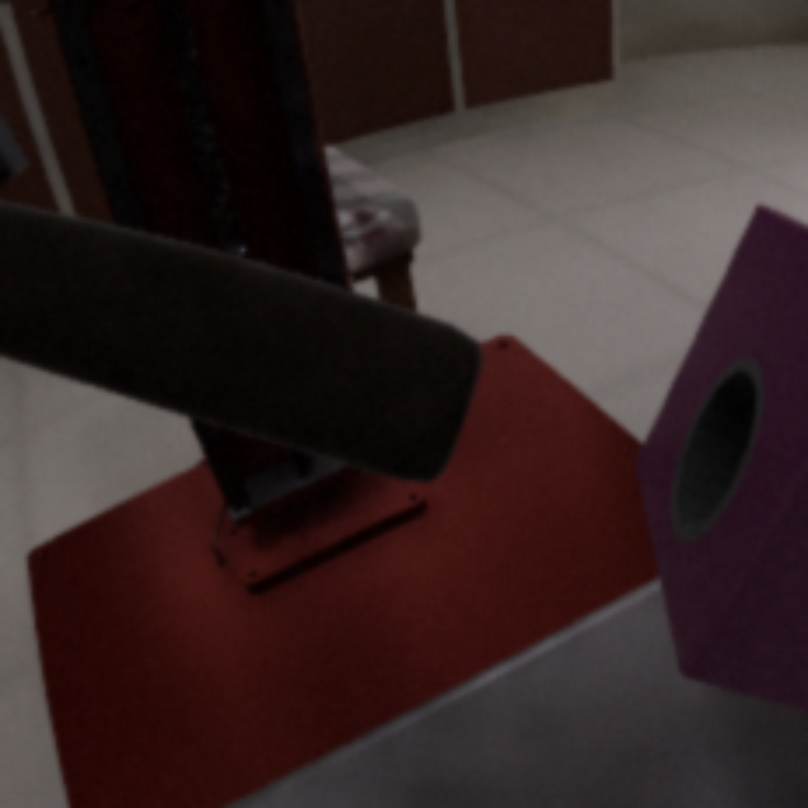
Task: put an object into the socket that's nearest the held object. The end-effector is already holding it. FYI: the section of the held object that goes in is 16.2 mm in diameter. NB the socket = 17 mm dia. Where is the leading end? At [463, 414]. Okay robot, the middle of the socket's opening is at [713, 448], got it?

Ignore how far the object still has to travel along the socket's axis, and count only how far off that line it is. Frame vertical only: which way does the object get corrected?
Toward the top

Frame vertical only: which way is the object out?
Toward the bottom

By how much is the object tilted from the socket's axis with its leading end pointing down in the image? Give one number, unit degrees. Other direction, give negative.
0

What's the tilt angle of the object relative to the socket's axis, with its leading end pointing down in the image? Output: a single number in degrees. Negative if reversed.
0

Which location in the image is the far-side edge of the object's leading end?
[460, 411]

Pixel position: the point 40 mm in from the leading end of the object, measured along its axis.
[91, 301]

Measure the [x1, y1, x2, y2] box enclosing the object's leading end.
[439, 343, 488, 485]

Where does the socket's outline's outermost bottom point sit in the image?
[684, 526]

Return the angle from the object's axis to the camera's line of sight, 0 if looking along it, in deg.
87°

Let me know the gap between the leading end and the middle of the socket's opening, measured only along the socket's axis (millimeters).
25.0 mm

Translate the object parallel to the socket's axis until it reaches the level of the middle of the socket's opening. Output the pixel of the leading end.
[695, 495]

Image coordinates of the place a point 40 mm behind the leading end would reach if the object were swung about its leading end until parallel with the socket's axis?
[95, 302]
